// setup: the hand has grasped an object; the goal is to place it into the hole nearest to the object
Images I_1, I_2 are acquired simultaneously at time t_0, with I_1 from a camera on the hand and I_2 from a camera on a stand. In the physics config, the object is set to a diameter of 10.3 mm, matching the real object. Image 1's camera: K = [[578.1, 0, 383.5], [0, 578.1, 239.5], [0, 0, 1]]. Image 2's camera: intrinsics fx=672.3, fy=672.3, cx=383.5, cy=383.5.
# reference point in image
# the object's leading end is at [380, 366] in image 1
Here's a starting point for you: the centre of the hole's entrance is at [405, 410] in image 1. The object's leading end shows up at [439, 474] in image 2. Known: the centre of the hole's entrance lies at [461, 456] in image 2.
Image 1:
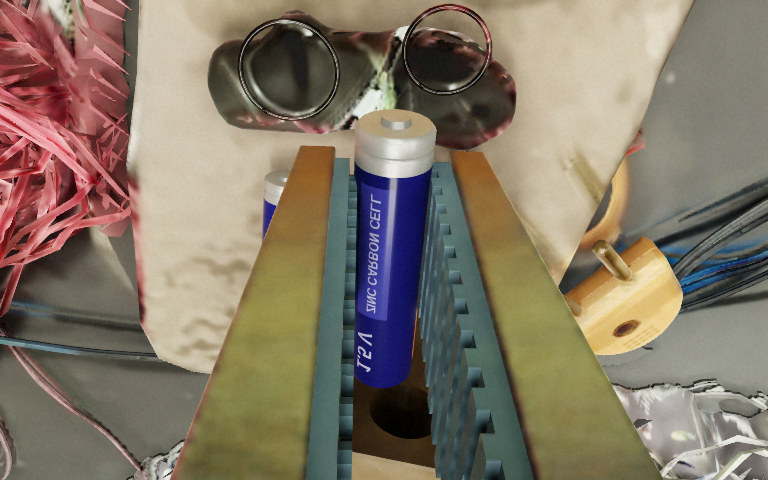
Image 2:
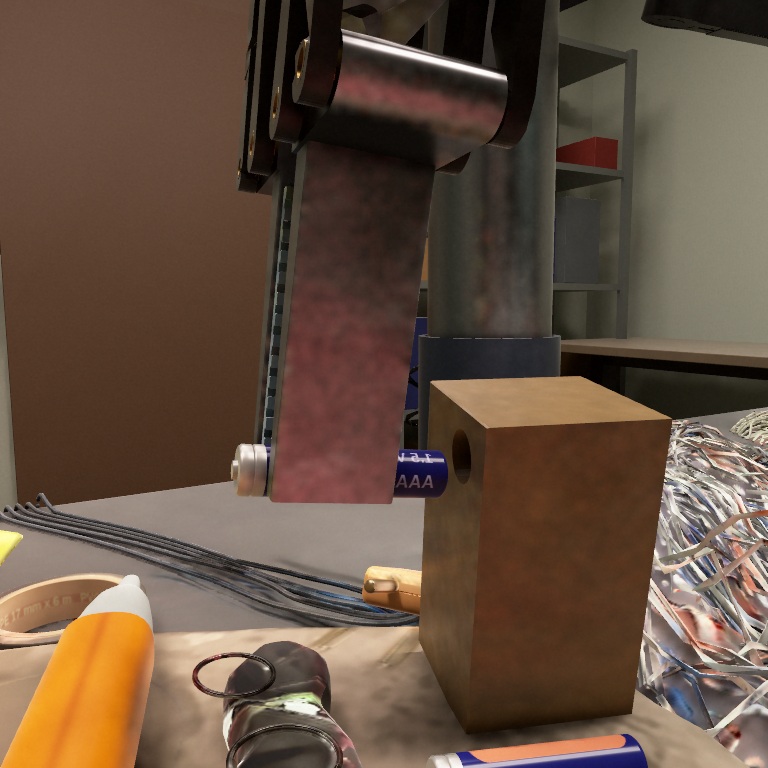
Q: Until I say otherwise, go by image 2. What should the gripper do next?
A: Tilt the object's tail end 5 degrees toward the bottom of the picture and 7 degrees further from the camera, pivoting on its leading end. Shift the object 4 mm toward the top of the picture and 4 mm further from the camera. Then push it straight in.

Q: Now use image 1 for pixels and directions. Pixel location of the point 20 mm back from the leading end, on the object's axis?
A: [386, 271]

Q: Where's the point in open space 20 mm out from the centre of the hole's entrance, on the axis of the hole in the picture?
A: [426, 314]

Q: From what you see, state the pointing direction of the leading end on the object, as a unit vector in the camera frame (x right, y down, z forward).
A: [-0.05, 0.83, 0.56]

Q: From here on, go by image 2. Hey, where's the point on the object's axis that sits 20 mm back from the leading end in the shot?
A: [351, 472]

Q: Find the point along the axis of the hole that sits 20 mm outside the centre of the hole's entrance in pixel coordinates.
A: [375, 461]

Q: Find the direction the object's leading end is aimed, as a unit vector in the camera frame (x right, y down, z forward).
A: [0.94, 0.06, 0.33]

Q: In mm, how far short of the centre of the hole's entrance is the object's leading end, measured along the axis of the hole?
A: 7 mm

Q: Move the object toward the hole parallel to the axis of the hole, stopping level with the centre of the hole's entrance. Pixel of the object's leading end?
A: [469, 472]

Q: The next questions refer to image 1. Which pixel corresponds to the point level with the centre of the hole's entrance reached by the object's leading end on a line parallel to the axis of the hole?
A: [375, 397]
